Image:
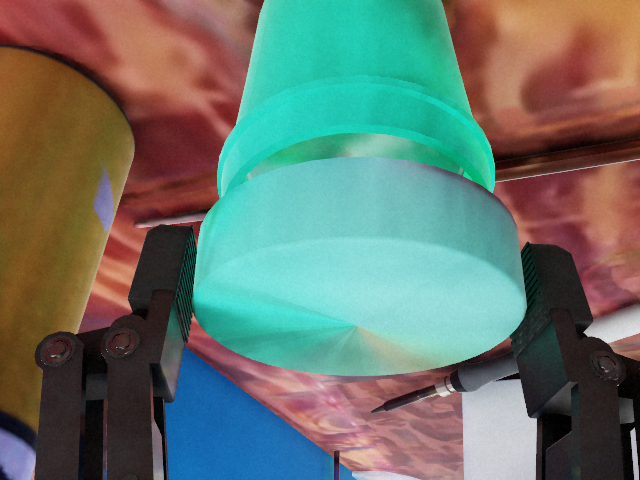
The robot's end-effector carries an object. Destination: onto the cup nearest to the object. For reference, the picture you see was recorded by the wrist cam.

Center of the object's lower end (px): [355, 257]
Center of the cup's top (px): [354, 226]
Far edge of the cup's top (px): [356, 297]
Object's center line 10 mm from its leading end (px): [356, 300]
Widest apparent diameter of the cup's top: 270 px
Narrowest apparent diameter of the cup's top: 172 px
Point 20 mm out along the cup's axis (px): [356, 303]
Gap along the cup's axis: 9 mm
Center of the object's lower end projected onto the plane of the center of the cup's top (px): [355, 224]
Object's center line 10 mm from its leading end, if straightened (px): [356, 298]
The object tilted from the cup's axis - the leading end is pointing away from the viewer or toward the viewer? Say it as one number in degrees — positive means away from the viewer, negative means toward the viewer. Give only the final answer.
-6
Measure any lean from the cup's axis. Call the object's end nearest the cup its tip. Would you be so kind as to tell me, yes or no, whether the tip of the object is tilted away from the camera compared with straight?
No
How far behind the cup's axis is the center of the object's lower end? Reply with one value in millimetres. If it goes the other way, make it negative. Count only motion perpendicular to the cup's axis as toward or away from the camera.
-1
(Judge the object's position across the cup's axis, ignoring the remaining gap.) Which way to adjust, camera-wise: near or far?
Far.
